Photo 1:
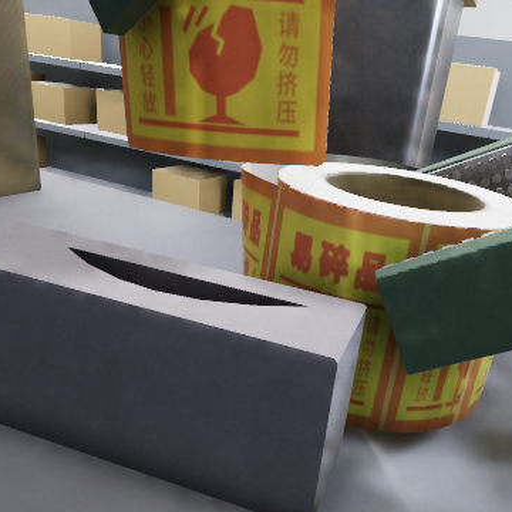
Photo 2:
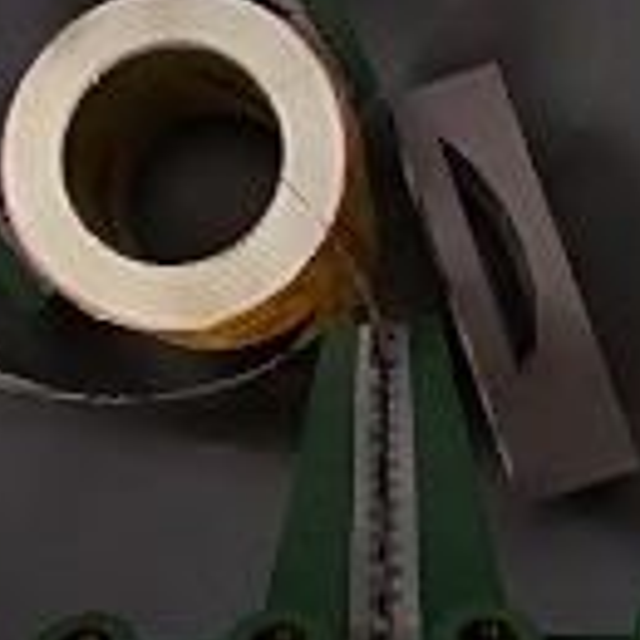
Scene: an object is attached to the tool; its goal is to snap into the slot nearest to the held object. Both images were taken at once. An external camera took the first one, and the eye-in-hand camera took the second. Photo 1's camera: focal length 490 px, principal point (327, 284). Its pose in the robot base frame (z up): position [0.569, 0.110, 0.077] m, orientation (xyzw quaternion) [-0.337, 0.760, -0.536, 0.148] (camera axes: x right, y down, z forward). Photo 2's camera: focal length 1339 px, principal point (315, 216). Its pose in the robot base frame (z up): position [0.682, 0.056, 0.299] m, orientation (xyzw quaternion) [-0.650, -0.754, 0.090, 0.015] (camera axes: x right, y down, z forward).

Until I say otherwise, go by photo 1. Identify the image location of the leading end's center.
(214, 157)
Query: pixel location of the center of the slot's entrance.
(169, 282)
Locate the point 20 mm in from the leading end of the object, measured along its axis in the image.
(212, 64)
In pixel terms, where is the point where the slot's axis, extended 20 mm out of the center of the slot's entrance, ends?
(170, 178)
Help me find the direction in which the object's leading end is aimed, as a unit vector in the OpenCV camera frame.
[-0.06, 0.93, 0.36]
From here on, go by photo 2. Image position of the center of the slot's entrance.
(502, 252)
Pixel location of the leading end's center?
(363, 326)
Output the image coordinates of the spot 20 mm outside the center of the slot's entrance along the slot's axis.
(506, 238)
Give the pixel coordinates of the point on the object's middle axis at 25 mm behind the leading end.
(357, 327)
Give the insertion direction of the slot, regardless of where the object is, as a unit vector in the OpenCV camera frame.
[0.09, 0.16, 0.98]
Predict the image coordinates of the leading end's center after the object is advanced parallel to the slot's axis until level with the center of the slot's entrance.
(369, 334)
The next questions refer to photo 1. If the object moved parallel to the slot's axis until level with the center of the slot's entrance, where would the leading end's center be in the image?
(210, 236)
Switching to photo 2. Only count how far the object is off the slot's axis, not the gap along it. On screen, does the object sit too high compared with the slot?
No
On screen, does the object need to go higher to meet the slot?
Yes
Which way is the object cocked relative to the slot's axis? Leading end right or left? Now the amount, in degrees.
1° left
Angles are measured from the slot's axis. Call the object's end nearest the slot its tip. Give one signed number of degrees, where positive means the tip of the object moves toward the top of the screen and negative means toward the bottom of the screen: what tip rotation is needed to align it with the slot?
-4
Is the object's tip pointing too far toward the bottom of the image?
No
